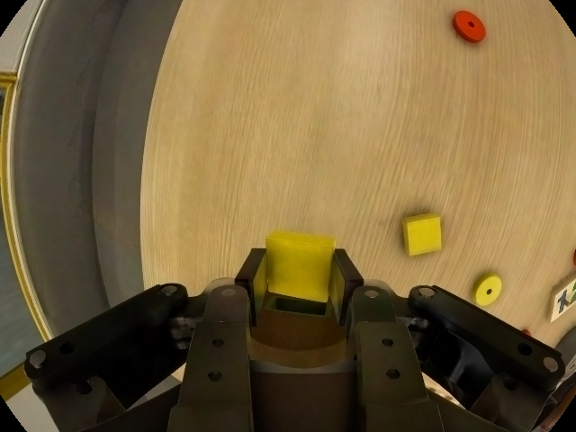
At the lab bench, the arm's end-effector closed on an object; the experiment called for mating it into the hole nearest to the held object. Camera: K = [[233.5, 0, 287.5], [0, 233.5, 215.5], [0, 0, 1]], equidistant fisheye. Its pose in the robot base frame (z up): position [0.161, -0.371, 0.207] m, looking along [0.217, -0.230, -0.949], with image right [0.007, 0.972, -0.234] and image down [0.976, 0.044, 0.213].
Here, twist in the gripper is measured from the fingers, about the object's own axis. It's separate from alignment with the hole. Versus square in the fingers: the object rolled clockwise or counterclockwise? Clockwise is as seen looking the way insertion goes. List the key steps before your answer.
Across its leading end, its midline runs from [271, 286] to [328, 297]
Square in the fingers, that would run from [269, 291] to [329, 292]
So it's rolled about 16° clockwise
Answer: Clockwise

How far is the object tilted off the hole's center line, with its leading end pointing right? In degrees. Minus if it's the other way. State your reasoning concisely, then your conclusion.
Leading end at [299, 292]
30 mm back along its center line: [300, 241]
If it were straight, that would be at [300, 238]
The difference has a component of 0.8 px right
At about 2.11 px/mm, that's 0.8 / 2.11 = 0.4 mm
Its tail end leans asin(0.4 / 30) = 1° that way, so its leading end points left
Answer: -1

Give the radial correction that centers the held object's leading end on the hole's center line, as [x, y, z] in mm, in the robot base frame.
[0.0, -3.8, -19.6]

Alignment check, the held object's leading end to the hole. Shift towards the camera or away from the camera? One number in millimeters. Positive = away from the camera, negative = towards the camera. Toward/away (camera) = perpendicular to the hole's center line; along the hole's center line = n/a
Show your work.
Leading end at [299, 292], hole at [299, 306]
Gap along the axis ≈ 23.0 mm
Pushed straight in, it lands at [298, 325]
Its miss has a component of 19.1 px towards the camera
Scale that way ≈ 0.96 px/mm
Offset = 19.1 / 0.96 = 19.9 mm
Answer: 19.9

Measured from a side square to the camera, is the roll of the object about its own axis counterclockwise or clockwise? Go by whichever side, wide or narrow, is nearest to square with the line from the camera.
Clockwise

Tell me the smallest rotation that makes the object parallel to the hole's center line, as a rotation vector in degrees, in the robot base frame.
[0, -7, 2]

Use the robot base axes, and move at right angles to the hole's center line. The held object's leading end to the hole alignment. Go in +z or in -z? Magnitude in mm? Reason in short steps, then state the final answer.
Move right ≈ -0.1 mm, along [0.00, 0.98, -0.18]
Move away from the camera ≈ 19.9 mm, along [0.00, -0.18, -0.98]
z: -0.1 × -0.18 + 19.9 × -0.98 = -19.5 mm
Answer: -z, 19.5 mm

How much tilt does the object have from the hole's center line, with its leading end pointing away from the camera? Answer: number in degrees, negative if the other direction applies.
7

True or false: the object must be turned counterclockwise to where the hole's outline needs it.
True

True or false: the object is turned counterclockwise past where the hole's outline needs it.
False

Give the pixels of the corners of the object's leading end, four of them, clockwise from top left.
[275, 281], [330, 291], [326, 303], [267, 292]

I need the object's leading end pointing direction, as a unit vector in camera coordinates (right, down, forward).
[0.00, 0.94, 0.33]

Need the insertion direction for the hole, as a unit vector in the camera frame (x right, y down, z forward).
[0.01, 0.98, 0.22]

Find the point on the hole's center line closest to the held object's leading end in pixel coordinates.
[299, 275]
